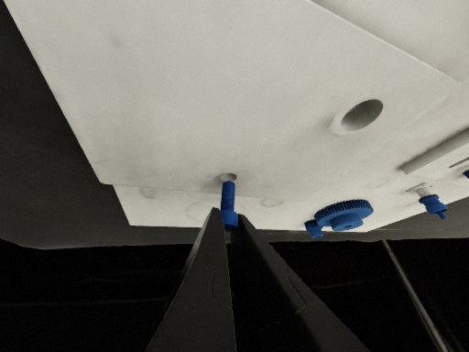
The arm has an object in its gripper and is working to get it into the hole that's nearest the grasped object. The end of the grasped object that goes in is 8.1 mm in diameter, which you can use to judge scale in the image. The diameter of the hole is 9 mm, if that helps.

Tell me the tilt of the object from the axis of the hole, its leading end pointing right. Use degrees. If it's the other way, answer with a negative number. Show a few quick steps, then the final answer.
Leading end at x=228, y=184
20 mm back along its center line: x=226, y=214
If it were straight, that would be at x=231, y=214
The difference has a component of 4.3 px left
At about 1.76 px/mm, that's 4.3 / 1.76 = 2.4 mm
Its tail end leans asin(2.4 / 20) = 7° that way, so its leading end points right
=> 7
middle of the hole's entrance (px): x=229, y=177
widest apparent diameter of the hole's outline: 14 px
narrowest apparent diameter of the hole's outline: 8 px
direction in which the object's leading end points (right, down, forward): [0.04, -0.81, 0.59]
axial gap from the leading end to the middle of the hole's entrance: 4.1 mm
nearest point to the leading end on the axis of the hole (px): x=230, y=182
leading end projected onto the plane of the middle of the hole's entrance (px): x=228, y=179
